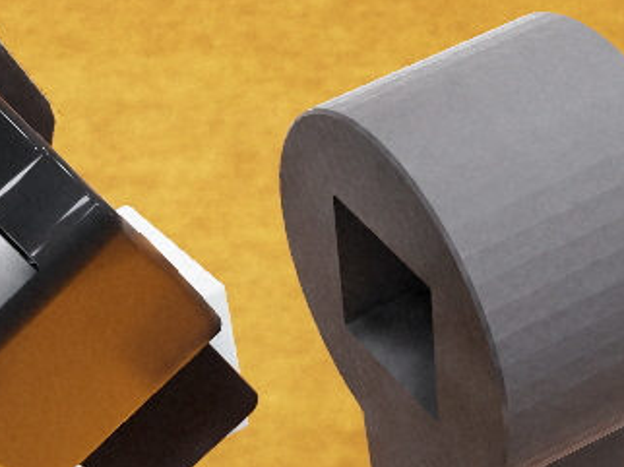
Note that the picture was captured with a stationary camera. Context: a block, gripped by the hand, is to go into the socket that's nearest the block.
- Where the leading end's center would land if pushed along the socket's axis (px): (359, 236)
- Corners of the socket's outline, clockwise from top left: (332, 192), (430, 288), (438, 423), (344, 326)
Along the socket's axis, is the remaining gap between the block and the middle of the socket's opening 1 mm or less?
No
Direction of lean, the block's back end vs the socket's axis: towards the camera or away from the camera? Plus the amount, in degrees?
Towards, 3°
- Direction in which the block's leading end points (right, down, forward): [0.82, -0.46, 0.34]
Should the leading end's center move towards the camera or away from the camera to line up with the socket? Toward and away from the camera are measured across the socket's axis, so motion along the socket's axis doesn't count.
Away
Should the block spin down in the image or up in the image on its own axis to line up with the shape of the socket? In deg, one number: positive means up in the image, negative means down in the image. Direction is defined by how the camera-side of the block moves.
-3
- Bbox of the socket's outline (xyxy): [332, 192, 438, 423]
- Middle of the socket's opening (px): (385, 308)
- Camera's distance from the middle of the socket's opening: 32.4 cm
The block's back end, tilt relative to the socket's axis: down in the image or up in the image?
Down
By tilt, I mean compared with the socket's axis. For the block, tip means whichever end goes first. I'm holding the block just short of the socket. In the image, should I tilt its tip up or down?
Down
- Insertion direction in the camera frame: [0.86, -0.41, 0.29]
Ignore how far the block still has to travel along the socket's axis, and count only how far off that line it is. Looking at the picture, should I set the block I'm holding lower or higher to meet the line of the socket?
lower
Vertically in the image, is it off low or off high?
High
